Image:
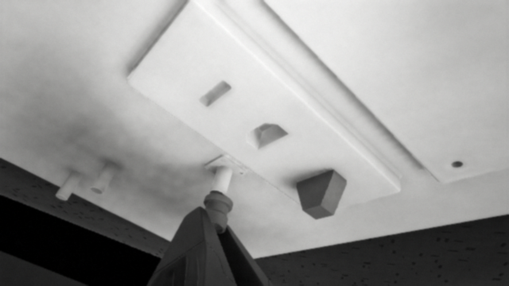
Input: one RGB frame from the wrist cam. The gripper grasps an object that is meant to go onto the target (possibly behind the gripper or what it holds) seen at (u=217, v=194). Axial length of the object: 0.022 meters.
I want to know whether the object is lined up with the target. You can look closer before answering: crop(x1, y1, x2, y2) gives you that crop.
crop(180, 150, 280, 250)
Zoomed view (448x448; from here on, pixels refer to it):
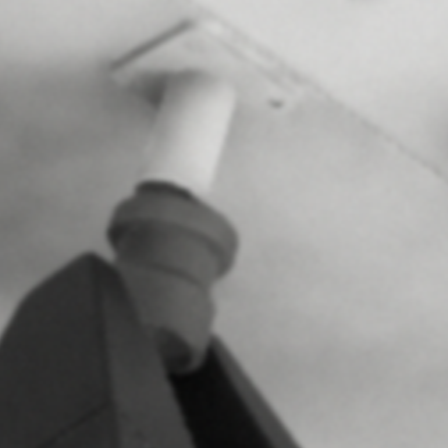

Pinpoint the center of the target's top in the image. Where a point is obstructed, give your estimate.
[167, 198]

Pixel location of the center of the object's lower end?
[176, 225]

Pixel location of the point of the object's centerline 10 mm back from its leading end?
[153, 305]

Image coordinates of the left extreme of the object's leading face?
[114, 207]

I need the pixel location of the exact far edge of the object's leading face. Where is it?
[167, 254]

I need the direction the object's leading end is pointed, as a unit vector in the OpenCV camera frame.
[0.18, -0.75, 0.63]

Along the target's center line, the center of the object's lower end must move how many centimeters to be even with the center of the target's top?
0.20 cm

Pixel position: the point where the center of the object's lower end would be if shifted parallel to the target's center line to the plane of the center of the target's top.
[181, 210]

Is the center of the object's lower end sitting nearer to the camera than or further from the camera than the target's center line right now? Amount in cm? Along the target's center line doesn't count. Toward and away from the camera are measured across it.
Further, 0.19 cm

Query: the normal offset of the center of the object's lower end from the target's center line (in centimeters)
0.27 cm
